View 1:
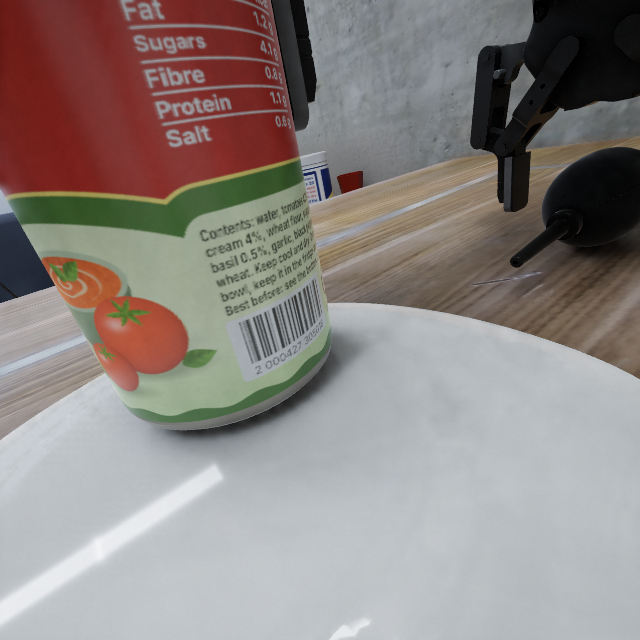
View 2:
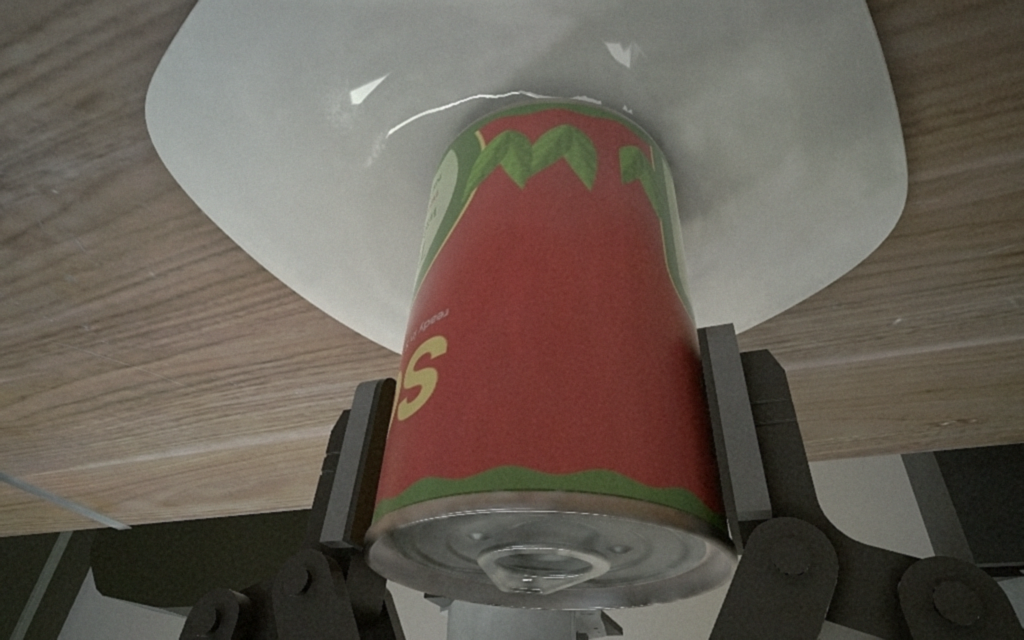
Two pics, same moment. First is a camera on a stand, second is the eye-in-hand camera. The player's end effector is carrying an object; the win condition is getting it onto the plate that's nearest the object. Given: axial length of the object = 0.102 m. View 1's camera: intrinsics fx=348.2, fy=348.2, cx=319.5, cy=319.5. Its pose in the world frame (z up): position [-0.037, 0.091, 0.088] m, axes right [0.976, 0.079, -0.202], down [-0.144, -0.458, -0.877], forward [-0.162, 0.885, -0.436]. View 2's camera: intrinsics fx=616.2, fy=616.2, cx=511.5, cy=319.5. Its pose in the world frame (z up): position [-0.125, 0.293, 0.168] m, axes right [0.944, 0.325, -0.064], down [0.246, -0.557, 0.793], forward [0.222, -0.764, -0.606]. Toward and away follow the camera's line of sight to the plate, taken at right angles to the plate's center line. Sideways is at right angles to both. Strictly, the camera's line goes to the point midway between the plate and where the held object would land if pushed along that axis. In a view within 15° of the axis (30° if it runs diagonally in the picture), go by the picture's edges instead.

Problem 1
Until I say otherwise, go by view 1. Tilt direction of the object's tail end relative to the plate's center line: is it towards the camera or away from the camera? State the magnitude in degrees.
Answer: 2° towards
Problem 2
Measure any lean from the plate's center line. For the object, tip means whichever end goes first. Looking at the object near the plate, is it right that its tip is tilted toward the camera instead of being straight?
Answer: No
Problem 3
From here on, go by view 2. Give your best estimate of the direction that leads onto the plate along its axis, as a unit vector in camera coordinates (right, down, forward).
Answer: [0.06, -0.79, 0.61]
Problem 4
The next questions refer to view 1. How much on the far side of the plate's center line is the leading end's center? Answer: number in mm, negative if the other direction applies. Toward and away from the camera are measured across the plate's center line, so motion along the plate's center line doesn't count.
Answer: +22.4
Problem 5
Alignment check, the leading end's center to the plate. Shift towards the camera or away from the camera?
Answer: Towards
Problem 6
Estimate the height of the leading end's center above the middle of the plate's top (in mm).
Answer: 3.8
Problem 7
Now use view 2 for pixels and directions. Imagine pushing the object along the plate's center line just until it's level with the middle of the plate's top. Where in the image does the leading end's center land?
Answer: (551, 185)
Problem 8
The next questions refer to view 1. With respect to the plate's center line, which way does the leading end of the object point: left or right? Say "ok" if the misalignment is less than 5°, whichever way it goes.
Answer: ok
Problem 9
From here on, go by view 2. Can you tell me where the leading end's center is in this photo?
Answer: (551, 194)
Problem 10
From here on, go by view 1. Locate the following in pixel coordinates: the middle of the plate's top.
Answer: (217, 422)
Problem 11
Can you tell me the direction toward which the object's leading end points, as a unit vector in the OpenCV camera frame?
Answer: [0.18, 0.87, 0.46]
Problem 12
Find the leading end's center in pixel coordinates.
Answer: (234, 359)
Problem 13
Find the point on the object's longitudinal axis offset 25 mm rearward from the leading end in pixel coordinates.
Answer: (210, 289)
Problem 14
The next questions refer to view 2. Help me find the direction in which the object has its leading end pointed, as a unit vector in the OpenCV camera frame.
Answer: [0.05, -0.81, 0.59]
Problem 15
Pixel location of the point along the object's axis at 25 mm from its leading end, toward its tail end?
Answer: (550, 260)
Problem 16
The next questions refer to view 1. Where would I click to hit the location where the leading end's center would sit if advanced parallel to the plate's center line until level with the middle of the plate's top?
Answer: (238, 369)
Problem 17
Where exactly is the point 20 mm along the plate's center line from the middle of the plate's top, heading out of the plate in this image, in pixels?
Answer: (189, 361)
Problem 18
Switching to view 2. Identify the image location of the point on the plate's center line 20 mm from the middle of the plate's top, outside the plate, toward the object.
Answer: (523, 291)
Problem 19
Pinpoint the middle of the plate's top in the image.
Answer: (527, 243)
